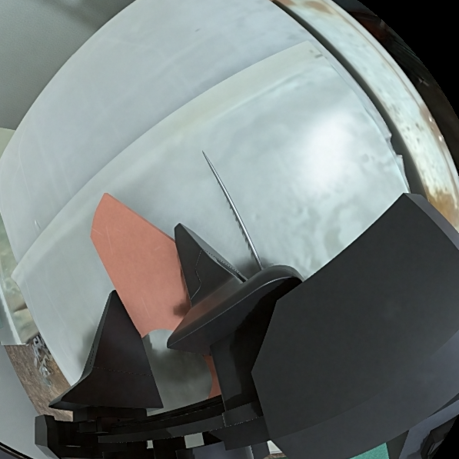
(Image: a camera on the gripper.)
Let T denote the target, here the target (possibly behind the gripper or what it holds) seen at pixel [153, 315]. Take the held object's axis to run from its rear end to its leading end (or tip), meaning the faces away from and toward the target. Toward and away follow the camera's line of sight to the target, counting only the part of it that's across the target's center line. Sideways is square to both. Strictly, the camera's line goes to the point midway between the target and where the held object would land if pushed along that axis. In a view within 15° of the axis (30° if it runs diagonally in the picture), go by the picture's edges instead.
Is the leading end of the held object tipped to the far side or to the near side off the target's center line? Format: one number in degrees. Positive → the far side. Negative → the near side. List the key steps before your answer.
If it were straight, the held object would be seen about 38° from end-on
It's seen about 39° from end-on
Its rear end leans 39 - 38 = 1° to the far side, so its leading end points to the near side
Final answer: -1

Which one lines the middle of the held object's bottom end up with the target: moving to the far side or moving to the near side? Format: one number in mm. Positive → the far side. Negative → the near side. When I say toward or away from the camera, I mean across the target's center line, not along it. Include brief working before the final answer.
Leading end at (191, 339), target at (153, 315)
Gap along the axis ≈ 21.3 mm
Pushed straight on, it lands at (203, 322)
Its miss has a component of 28.6 px to the near side
Scale that way ≈ 1.25 px/mm
Offset = 28.6 / 1.25 = 22.9 mm
Final answer: 22.9
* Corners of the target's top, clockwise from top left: (13, 276), (308, 40), (433, 349), (90, 414)
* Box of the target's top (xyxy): [13, 40, 433, 414]
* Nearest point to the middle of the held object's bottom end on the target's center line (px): (136, 329)
